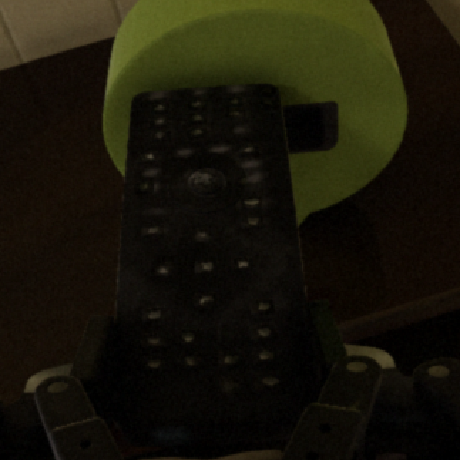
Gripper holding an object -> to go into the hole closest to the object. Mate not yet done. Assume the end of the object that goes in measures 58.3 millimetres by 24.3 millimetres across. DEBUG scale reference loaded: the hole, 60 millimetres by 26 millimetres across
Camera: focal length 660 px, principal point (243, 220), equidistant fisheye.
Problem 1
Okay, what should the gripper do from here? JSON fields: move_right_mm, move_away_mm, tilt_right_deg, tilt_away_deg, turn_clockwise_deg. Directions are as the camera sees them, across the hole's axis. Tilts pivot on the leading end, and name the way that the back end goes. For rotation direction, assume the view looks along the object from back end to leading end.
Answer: {"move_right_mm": 20.0, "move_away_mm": 22.5, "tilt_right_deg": 0, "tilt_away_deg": 1, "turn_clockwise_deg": -4}
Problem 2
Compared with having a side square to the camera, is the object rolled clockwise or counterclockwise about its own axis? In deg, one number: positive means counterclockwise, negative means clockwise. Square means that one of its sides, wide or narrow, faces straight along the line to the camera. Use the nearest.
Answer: 3
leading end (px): (206, 106)
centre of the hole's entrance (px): (256, 134)
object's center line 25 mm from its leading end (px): (208, 151)
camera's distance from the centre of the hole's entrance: 28.6 cm
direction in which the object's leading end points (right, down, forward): [-0.05, -0.80, 0.60]
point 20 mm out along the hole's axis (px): (259, 169)
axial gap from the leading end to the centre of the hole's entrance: 4.1 mm
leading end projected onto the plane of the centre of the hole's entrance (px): (206, 99)
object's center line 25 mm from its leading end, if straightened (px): (207, 152)
